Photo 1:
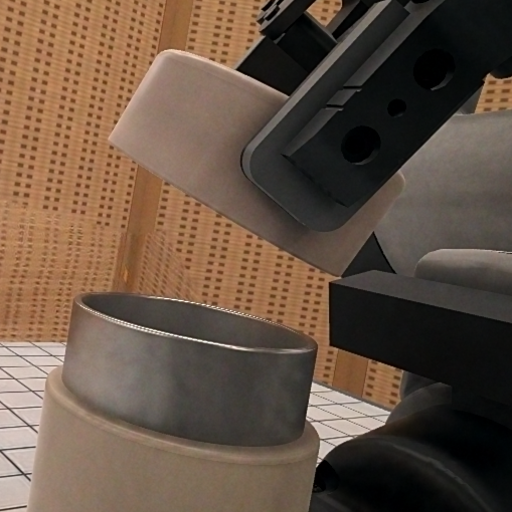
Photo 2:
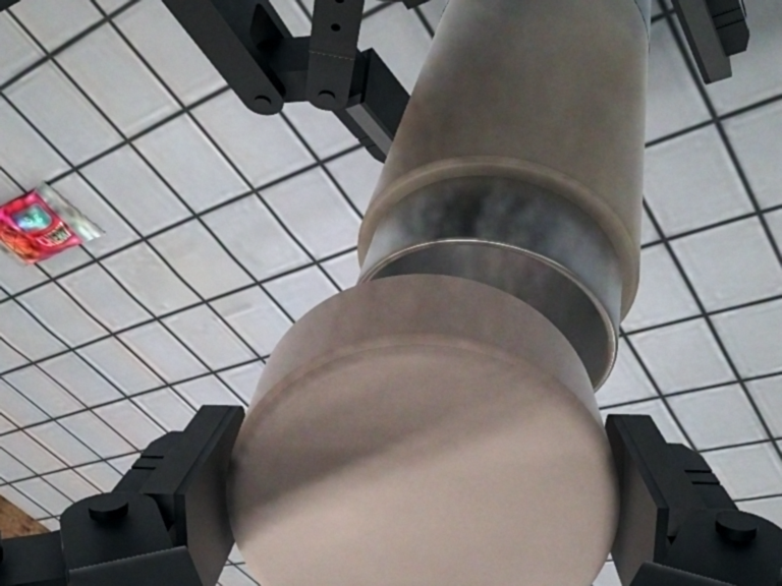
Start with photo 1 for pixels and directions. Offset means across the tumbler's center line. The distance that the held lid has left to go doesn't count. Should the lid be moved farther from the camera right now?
No

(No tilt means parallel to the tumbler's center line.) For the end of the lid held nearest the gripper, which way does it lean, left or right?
right

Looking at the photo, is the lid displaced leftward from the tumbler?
No

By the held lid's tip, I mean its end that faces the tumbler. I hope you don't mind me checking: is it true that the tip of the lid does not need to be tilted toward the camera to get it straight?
No

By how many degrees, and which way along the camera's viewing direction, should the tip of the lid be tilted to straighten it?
5° toward the camera
